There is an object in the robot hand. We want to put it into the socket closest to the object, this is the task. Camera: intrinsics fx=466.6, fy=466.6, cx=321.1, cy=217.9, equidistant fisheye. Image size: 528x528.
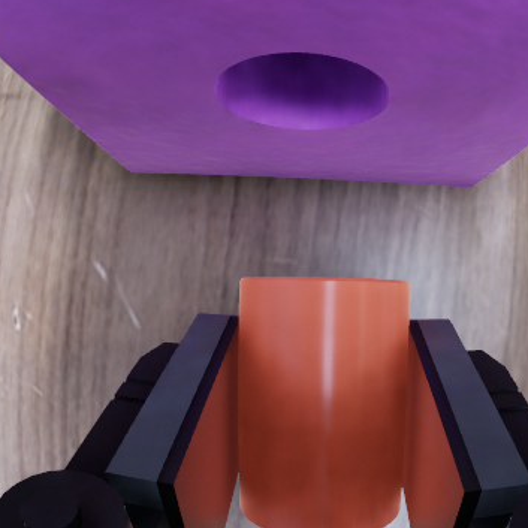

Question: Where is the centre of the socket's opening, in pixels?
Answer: (302, 97)

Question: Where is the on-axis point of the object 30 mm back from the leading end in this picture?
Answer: (320, 474)

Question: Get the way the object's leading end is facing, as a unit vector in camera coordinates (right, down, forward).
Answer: [0.02, -0.99, 0.17]

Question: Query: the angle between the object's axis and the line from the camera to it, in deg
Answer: 88 deg

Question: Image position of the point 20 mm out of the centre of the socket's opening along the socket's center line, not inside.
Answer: (296, 212)

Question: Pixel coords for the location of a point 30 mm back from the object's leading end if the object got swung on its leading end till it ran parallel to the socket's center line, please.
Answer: (317, 475)

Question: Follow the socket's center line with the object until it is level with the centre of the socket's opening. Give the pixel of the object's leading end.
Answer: (331, 90)

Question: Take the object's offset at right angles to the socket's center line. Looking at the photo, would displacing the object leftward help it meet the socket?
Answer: Yes

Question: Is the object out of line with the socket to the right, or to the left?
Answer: right

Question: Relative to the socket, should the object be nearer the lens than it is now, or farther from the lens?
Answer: Farther

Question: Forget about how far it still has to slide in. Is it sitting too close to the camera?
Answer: Yes

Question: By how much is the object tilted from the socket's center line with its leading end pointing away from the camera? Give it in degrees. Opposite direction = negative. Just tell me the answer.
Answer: -1
